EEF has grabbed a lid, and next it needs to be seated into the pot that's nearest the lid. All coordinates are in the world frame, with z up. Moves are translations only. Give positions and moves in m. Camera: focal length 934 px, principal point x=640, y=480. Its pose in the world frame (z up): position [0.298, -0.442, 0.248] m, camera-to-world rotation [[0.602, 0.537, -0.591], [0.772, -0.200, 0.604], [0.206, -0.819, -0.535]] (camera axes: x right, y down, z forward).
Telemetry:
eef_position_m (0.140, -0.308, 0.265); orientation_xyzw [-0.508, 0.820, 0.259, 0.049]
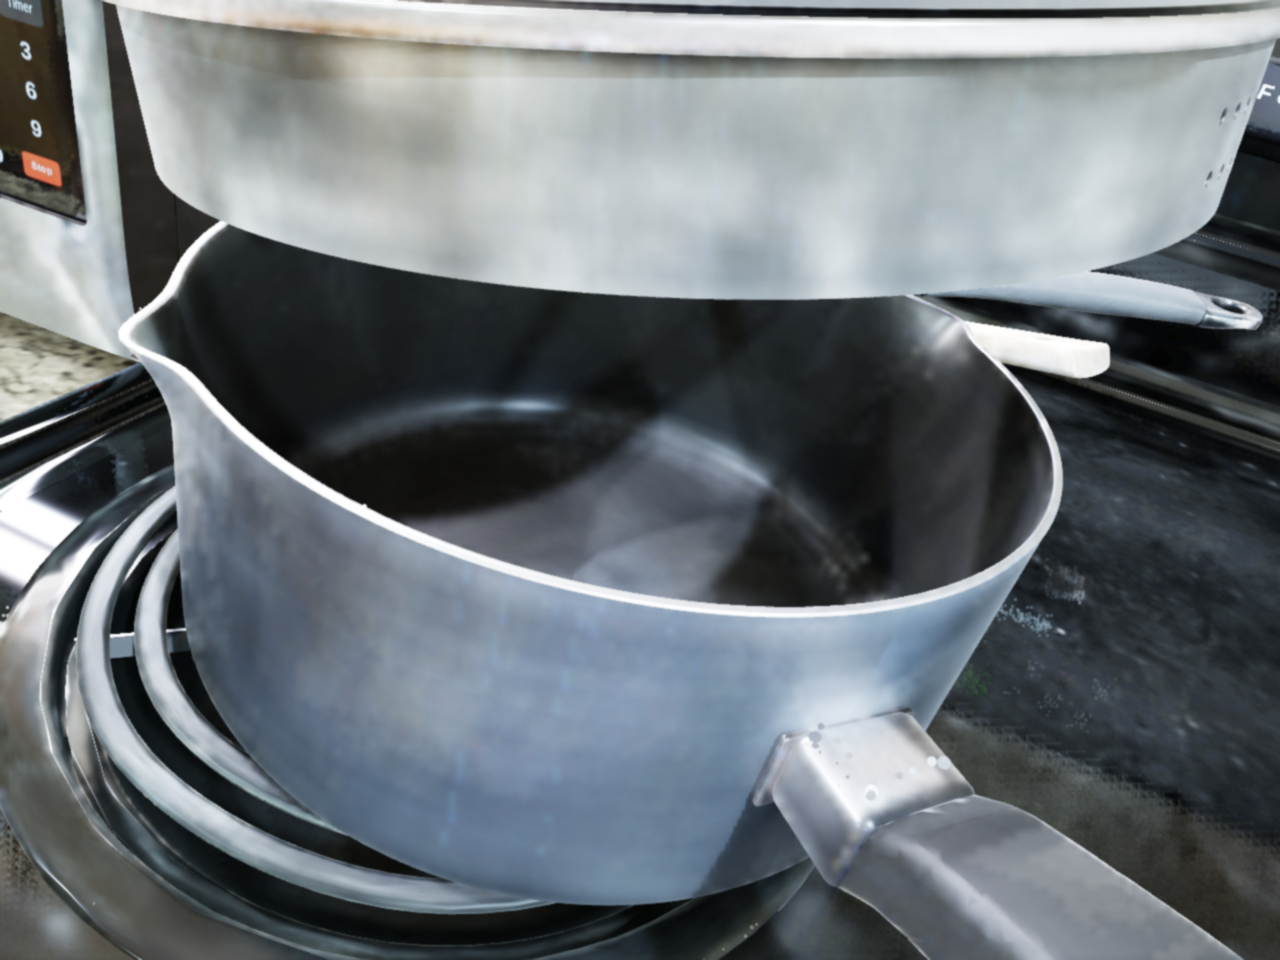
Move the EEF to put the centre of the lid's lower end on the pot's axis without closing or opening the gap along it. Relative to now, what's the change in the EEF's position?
(-0.007, 0.006, 0.000)
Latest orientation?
[-0.508, 0.820, 0.259, 0.049]
